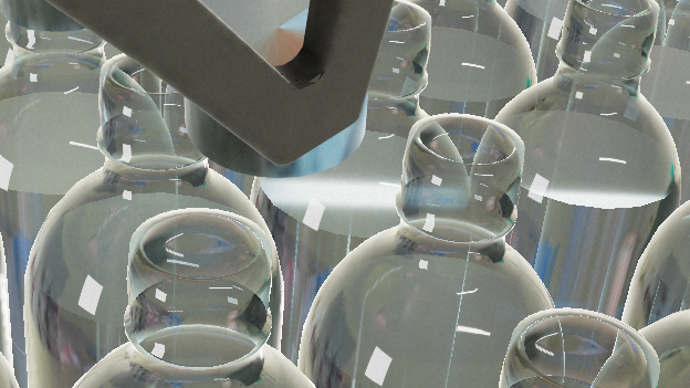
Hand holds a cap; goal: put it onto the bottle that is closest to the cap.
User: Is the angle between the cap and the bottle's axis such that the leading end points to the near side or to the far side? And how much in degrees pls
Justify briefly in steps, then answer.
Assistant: If it were straight, the cap would be seen about 62° from end-on
It's seen about 53° from end-on
Its rear end leans 62 - 53 = 9° to the near side, so its leading end points to the far side
Final answer: 9 deg to the far side

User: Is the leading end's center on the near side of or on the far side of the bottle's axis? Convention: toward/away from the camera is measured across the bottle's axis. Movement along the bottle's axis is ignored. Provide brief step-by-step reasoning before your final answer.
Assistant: Leading end at (276, 120), bottle at (200, 244)
Gap along the axis ≈ 30.3 mm
Pushed straight on, it lands at (265, 279)
Its miss has a component of 32.0 px to the near side
Scale that way ≈ 3.3 px/mm
Offset = 32.0 / 3.3 = 9.7 mm
Final answer: near side

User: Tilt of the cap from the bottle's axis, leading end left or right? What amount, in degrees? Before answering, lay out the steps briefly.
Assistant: Leading end at (276, 120)
10 mm back along its center line: (277, 67)
If it were straight, that would be at (279, 62)
The difference has a component of 2.6 px left
At about 6.66 px/mm, that's 2.6 / 6.66 = 0.4 mm
Its rear end leans asin(0.4 / 10) = 2° that way, so its leading end points right
Final answer: 2 deg right
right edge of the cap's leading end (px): (365, 123)
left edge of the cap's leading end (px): (185, 118)
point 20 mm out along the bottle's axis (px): (203, 144)
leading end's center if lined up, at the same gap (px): (205, 88)
